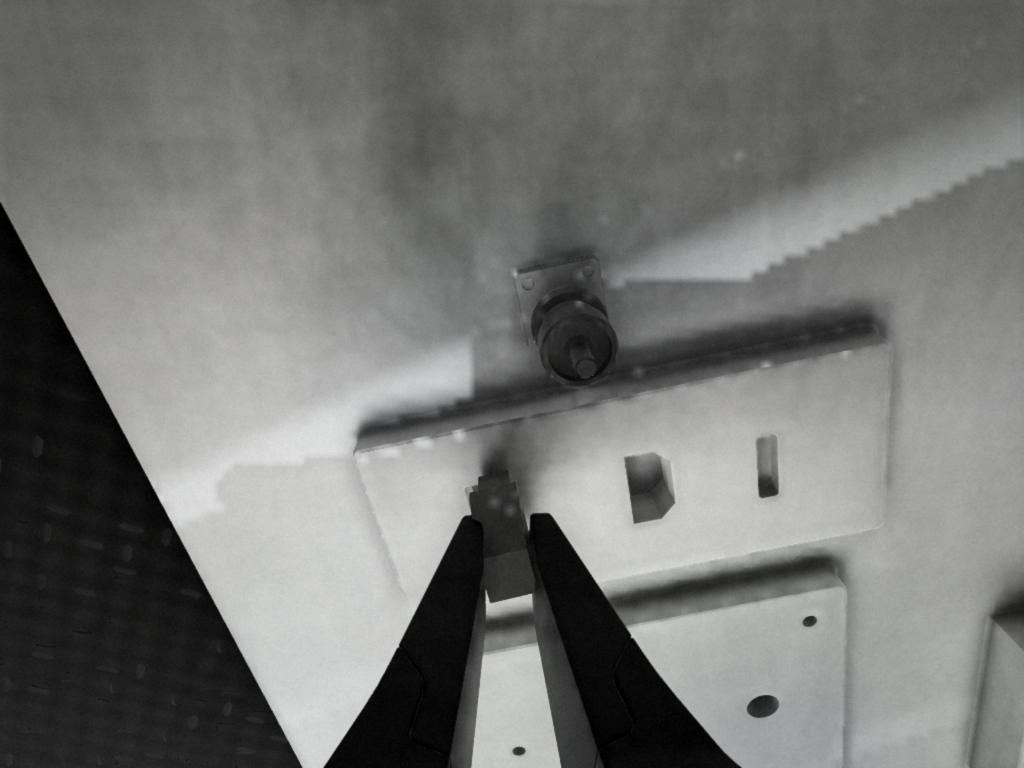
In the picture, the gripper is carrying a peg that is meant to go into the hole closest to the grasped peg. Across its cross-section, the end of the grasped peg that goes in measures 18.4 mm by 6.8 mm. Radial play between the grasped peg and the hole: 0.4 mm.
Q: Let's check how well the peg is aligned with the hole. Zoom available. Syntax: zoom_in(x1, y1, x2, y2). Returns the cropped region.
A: zoom_in(370, 400, 650, 680)
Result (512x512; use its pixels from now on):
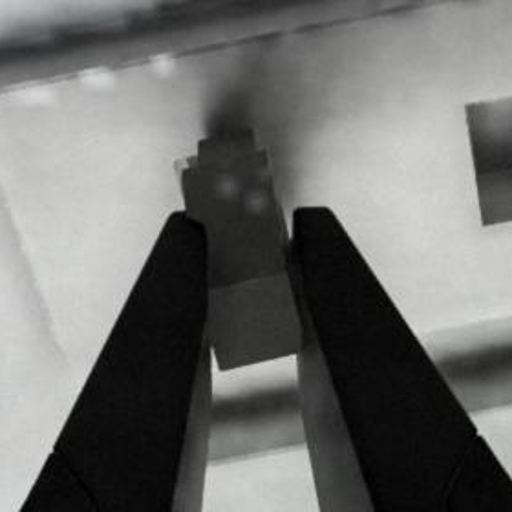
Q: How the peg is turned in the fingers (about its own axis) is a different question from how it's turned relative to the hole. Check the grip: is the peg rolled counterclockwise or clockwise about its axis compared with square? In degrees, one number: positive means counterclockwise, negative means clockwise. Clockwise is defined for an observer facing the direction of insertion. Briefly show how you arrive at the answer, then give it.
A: Across its leading end, its midline runs from (216, 207) to (270, 194)
Square in the fingers, that would run from (215, 201) to (270, 199)
So it's rolled about 13° counterclockwise
=> 13
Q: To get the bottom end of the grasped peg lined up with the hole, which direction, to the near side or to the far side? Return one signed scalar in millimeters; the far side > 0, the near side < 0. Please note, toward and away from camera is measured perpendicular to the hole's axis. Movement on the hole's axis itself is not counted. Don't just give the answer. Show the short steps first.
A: Leading end at (243, 200), hole at (219, 218)
Gap along the axis ≈ 2.9 mm
Pushed straight in, it lands at (242, 186)
Its miss has a component of 30.4 px to the near side
Scale that way ≈ 6.59 px/mm
Offset = 30.4 / 6.59 = 4.6 mm
=> 4.6
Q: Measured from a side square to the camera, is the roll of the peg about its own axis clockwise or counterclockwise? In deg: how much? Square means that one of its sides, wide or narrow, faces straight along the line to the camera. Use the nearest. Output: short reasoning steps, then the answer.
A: Across its leading end, its midline runs from (216, 207) to (270, 194)
Square to the camera, that would run from (215, 202) to (270, 198)
So it's rolled about 9° counterclockwise
=> counterclockwise, 9°
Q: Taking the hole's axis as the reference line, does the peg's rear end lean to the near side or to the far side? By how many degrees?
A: near side, 8°
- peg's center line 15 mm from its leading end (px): (248, 266)
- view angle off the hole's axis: 37°
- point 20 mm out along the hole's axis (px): (222, 328)
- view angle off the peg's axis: 28°
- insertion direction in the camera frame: [-0.05, -0.42, 0.91]
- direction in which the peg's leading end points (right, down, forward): [-0.05, -0.30, 0.95]
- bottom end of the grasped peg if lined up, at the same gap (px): (220, 232)
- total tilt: 8°
